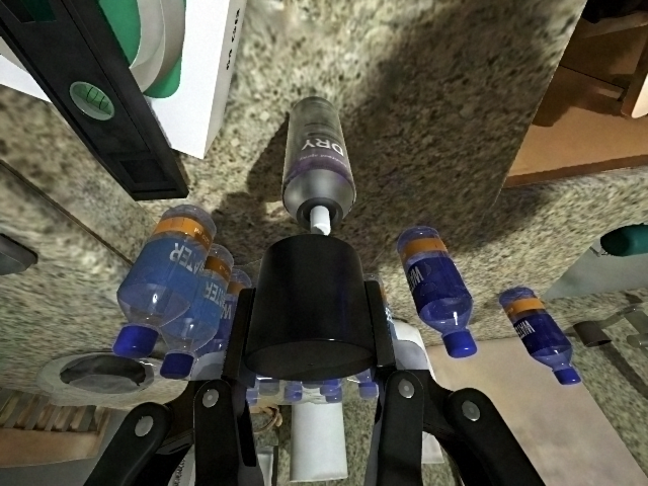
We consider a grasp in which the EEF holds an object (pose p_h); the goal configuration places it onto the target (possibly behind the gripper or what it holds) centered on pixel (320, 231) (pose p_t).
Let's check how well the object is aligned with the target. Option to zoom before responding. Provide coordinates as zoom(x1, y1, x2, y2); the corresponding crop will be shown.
zoom(210, 160, 400, 350)
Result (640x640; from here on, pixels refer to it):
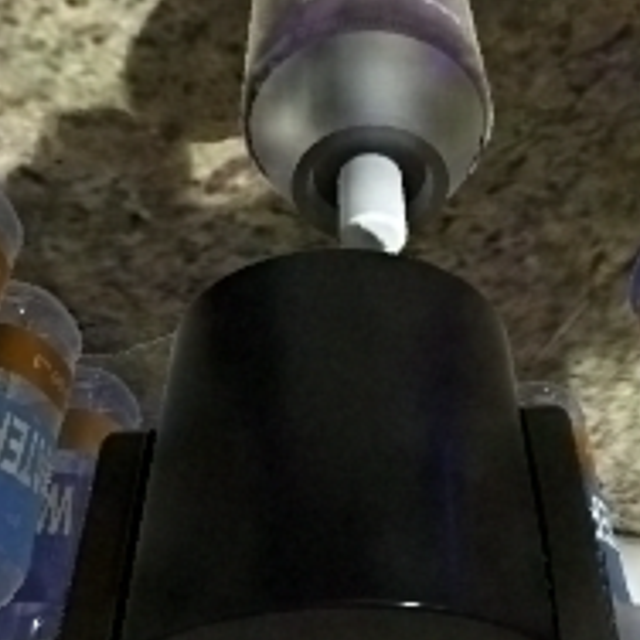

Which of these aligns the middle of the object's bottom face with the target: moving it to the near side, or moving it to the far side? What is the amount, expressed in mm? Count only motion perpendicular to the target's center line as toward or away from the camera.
far side, 1.1 mm

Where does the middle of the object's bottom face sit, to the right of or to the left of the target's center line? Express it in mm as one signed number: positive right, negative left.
-6.0

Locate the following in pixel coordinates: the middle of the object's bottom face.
(342, 363)

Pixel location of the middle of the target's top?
(373, 241)

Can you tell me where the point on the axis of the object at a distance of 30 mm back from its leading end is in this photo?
(342, 550)

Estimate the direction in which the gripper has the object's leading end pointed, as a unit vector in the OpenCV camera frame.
[-0.04, -0.74, 0.67]

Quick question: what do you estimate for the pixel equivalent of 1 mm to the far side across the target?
4.0

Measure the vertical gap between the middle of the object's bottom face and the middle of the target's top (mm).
27.4 mm

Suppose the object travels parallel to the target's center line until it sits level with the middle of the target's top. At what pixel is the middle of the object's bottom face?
(339, 238)
